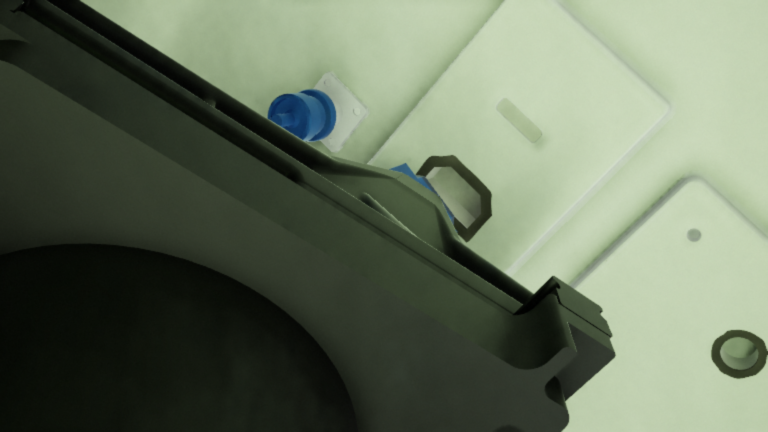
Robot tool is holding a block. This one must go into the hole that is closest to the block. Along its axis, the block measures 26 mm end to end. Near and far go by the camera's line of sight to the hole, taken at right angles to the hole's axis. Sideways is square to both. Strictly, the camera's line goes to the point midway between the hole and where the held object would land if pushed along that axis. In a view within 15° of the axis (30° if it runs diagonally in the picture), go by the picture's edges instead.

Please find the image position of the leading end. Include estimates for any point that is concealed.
(428, 205)

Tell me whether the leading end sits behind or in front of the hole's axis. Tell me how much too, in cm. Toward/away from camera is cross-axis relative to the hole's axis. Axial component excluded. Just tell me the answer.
Behind, 0.18 cm

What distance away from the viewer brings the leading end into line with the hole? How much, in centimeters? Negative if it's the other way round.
-0.18

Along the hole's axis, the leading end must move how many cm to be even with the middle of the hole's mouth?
1.59 cm

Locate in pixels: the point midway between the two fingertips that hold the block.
(397, 210)

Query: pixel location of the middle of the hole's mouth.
(454, 193)

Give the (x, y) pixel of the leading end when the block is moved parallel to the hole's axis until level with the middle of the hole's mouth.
(447, 195)
